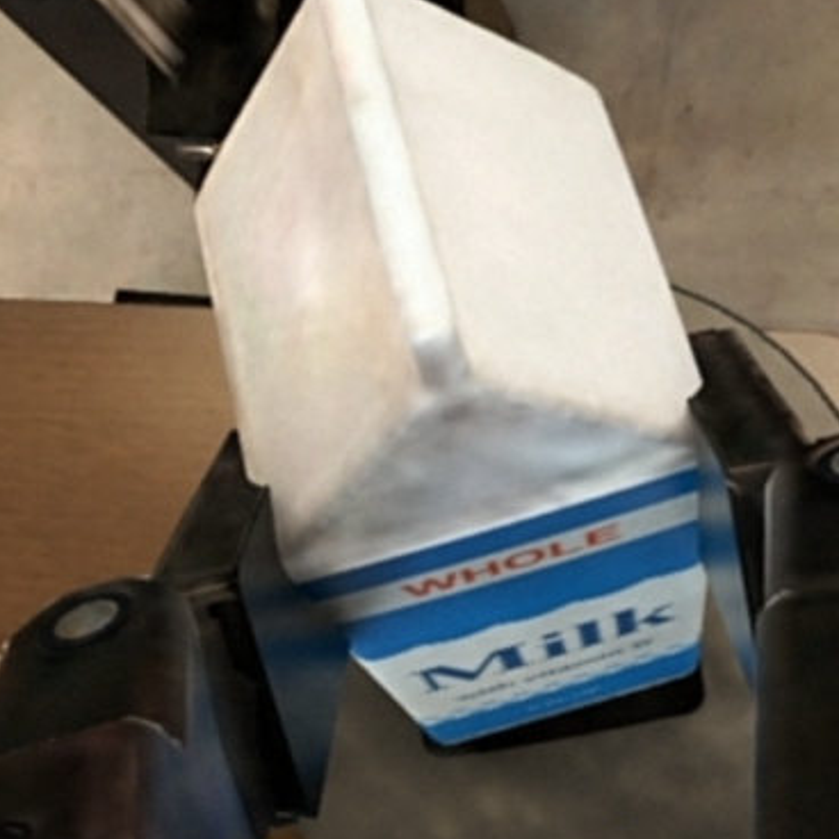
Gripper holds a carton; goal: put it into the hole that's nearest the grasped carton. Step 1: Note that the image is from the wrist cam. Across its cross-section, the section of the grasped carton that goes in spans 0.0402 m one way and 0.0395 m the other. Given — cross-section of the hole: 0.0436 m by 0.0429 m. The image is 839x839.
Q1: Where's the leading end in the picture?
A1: (532, 582)

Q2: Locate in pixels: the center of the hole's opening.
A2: (540, 591)

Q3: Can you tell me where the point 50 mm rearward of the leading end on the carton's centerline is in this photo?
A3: (481, 441)

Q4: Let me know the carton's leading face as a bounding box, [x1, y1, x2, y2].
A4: [376, 427, 703, 750]

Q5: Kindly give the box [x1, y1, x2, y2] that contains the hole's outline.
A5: [384, 422, 712, 763]

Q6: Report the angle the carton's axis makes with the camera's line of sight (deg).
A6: 19 degrees

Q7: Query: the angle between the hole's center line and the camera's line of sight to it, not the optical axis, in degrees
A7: 14 degrees

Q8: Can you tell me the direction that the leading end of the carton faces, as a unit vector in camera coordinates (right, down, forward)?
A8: [0.11, 0.36, 0.93]

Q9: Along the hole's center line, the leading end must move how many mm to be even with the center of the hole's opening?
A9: Can't tell exactly when looking along the axis: about 0 to 17 mm. A look from the side would settle it.

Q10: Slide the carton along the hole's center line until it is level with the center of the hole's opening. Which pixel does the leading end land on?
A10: (541, 588)

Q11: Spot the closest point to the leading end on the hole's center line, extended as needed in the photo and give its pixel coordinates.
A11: (532, 586)

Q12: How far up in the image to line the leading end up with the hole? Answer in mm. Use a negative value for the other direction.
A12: -0.5

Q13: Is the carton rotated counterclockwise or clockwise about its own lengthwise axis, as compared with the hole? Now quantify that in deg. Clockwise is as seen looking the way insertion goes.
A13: counterclockwise, 7 degrees

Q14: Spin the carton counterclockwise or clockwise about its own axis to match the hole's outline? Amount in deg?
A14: clockwise, 7 degrees

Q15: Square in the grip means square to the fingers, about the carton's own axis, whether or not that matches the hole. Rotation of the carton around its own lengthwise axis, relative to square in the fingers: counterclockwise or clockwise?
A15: counterclockwise

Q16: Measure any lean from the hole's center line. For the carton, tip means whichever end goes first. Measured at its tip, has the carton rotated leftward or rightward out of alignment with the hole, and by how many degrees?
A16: Leftward, 5°

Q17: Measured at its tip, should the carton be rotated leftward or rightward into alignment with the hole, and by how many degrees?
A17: Rightward, 5°

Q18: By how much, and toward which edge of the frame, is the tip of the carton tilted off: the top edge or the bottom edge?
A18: 10° toward the bottom edge

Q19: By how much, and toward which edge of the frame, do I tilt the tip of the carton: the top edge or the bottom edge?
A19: 10° toward the top edge

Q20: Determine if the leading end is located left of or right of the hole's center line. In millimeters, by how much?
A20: right, 0.1 mm
